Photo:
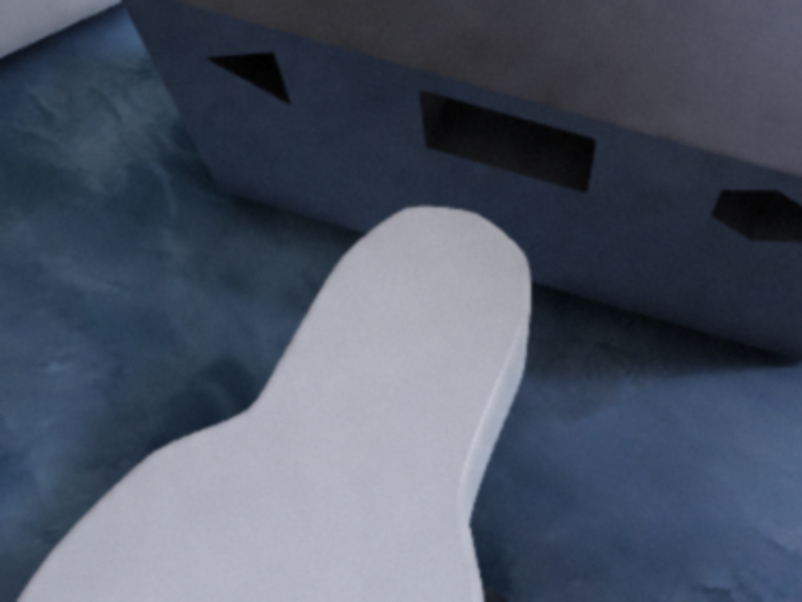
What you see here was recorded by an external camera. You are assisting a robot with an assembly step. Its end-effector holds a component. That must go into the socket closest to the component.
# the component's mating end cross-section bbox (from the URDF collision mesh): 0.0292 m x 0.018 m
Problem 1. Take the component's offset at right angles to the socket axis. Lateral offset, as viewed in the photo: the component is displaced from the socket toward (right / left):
Right

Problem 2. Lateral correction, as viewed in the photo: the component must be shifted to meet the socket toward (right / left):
Left

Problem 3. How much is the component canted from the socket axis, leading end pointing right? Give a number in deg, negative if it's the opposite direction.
6

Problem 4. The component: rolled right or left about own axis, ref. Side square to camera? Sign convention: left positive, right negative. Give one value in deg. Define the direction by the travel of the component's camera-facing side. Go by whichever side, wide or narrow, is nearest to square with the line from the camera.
12

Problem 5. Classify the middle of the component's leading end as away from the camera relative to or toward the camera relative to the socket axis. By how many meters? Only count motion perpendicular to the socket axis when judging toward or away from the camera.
Toward, 0.008 m

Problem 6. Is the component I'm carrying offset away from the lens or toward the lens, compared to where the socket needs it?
It's offset toward the lens.

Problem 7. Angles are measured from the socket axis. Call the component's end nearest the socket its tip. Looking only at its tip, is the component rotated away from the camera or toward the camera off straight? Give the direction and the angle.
Away from the camera, 2°

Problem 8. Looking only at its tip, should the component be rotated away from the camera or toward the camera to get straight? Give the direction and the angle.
Toward the camera, 2°

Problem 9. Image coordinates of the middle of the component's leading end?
(475, 237)

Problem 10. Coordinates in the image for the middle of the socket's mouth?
(506, 143)

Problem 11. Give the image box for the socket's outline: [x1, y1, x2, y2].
[418, 89, 596, 193]

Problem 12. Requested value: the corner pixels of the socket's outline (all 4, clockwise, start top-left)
(418, 89), (596, 139), (587, 193), (425, 147)

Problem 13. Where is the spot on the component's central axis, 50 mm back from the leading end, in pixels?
(306, 565)

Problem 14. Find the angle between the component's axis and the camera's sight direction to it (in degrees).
66 degrees

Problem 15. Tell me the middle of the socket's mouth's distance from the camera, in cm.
17.2 cm

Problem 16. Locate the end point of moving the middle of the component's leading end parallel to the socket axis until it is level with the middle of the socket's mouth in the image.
(518, 123)

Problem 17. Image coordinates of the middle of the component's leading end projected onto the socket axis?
(464, 254)

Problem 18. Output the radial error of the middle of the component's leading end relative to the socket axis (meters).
0.008 m
